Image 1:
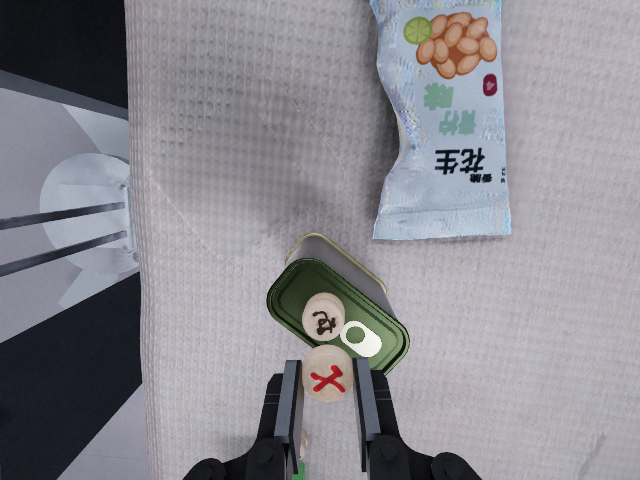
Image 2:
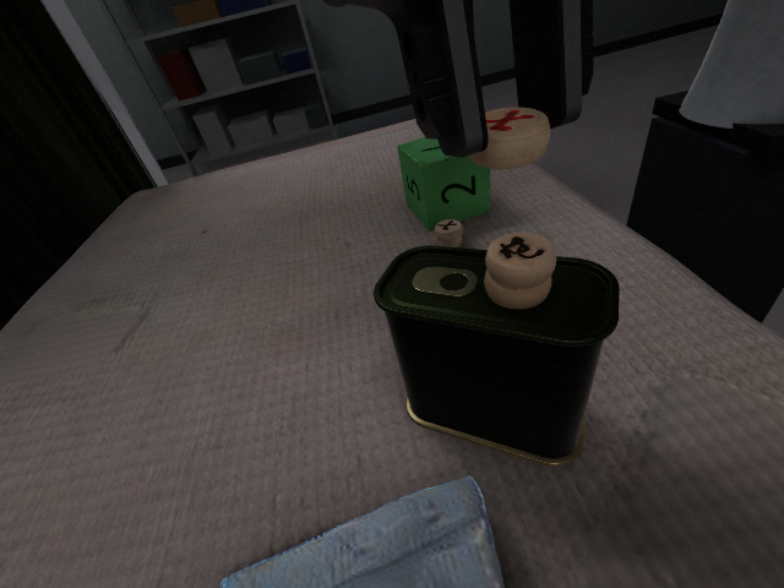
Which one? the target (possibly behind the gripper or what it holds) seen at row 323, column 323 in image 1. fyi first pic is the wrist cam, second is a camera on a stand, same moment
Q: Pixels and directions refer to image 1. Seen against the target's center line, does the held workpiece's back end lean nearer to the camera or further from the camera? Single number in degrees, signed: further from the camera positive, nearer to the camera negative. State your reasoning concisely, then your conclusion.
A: If it were straight, the held workpiece would be seen about 33° from end-on
It's seen about 29° from end-on
Its back end leans 33 - 29 = 4° nearer to the camera, so its leading end points further from the camera
=> -4

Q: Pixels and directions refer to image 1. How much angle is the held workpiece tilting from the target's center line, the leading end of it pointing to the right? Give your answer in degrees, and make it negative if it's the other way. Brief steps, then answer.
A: Leading end at (327, 367)
10 mm back along its center line: (327, 378)
If it were straight, that would be at (327, 380)
The difference has a component of 0.0 px to the right
At about 2.26 px/mm, that's 0.0 / 2.26 = 0.0 mm
Its back end leans asin(0.0 / 10) = 0° that way
=> 0

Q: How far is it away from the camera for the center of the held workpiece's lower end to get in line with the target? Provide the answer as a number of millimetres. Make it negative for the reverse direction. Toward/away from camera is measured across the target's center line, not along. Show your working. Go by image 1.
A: Image 1: leading end at (327, 367), target at (323, 323)
Image 2: leading end at (505, 153), target at (520, 248)
Let g be the gap along the axis, d the offset away from image 1's camera, and s the offset to the right in image 1
s ≈ 3.0 mm
In image 1 it looks 20.0 mm out along the axis: 0.44 g + 0.9 d - 0.02 s = 20.0
In image 2 it looks 30.0 mm out along the axis: 0.83 g + 0.5 d - 0.27 s = 30.0
Solving: g = 33.6 mm, d = 5.9 mm
=> -5.9
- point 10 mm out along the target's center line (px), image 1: (322, 331)
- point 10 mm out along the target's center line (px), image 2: (521, 224)
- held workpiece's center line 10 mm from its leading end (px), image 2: (507, 121)
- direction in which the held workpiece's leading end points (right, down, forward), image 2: [0.17, 0.71, 0.68]
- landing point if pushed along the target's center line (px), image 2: (505, 242)
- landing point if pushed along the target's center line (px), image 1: (328, 332)

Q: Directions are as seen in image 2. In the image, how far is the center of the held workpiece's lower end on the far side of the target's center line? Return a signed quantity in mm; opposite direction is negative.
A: 3.8

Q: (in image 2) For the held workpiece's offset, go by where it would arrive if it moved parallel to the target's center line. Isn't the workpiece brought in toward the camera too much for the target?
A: No

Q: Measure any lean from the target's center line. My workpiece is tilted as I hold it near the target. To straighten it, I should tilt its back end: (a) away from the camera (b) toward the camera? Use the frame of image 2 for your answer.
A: a
